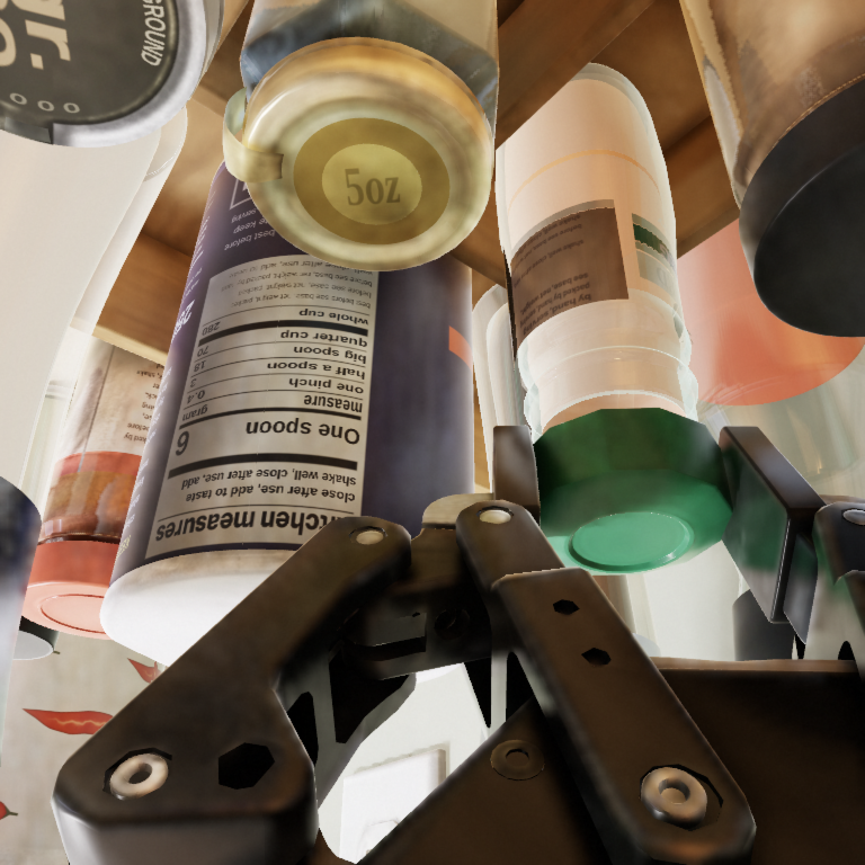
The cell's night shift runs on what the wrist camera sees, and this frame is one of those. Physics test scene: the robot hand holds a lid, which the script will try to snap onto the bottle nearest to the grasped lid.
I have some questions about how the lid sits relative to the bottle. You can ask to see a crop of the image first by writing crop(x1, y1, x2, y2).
crop(480, 330, 790, 640)
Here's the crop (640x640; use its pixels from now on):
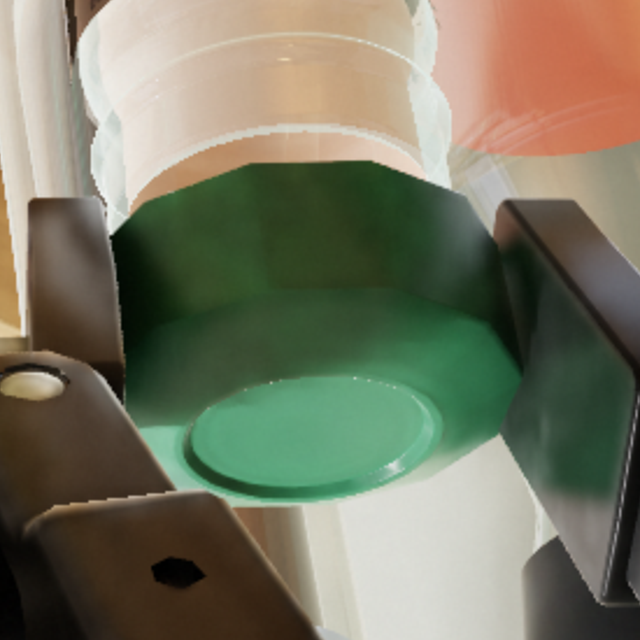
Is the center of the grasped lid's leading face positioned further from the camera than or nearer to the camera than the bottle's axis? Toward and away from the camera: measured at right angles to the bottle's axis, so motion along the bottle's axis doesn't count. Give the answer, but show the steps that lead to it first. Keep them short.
Leading end at (284, 287), bottle at (277, 220)
Gap along the axis ≈ 9.1 mm
Pushed straight on, it lands at (274, 210)
Its miss has a component of 10.2 px nearer to the camera
Scale that way ≈ 5.15 px/mm
Offset = 10.2 / 5.15 = 2.0 mm
Answer: nearer
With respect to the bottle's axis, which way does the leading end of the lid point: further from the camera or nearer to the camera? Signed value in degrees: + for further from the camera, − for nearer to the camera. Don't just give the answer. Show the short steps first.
If it were straight, the lid would be seen about 60° from end-on
It's seen about 56° from end-on
Its tail end leans 60 - 56 = 4° nearer to the camera, so its leading end points further from the camera
Answer: 4
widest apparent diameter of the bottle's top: 346 px
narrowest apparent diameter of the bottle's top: 178 px
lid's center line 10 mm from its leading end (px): (296, 372)
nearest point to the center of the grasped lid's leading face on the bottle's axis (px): (287, 296)
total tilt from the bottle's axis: 5°
